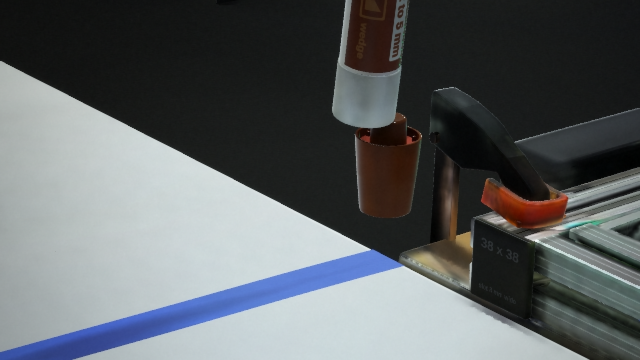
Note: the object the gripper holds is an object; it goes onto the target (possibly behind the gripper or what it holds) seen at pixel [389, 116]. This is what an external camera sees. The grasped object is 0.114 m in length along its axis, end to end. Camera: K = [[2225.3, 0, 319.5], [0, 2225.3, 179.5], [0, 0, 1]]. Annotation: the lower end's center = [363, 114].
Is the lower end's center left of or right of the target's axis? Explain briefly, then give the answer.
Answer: Lower end at [363, 114], target at [389, 116]
Gap along the axis ≈ 1.1 mm
Pushed straight on, it lands at [363, 118]
Its miss has a component of 25.9 px left
Scale that way ≈ 3.56 px/mm
Offset = 25.9 / 3.56 = 7.3 mm
So: left
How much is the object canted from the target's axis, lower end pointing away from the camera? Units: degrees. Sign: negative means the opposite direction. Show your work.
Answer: If it were straight, the object would be seen about 71° from end-on
It's seen about 65° from end-on
Its upper end leans 71 - 65 = 6° toward the camera, so its lower end points away from the camera
So: 6
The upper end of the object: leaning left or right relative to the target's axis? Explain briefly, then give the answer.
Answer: Lower end at [363, 114]
30 mm back along its center line: [375, 16]
If it were straight, that would be at [367, 12]
The difference has a component of 7.9 px right
At about 3.64 px/mm, that's 7.9 / 3.64 = 2.2 mm
Its upper end leans asin(2.2 / 30) = 4° that way, so its lower end points left
So: right
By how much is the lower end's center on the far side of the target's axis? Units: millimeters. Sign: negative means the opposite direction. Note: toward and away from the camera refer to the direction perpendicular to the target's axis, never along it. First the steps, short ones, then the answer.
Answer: Lower end at [363, 114], target at [389, 116]
Gap along the axis ≈ 1.1 mm
Pushed straight on, it lands at [363, 118]
Its miss has a component of 3.0 px toward the camera
Scale that way ≈ 1.19 px/mm
Offset = 3.0 / 1.19 = 2.5 mm
So: -2.5
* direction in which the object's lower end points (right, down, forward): [-0.10, 0.89, 0.45]
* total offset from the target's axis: 7.7 mm
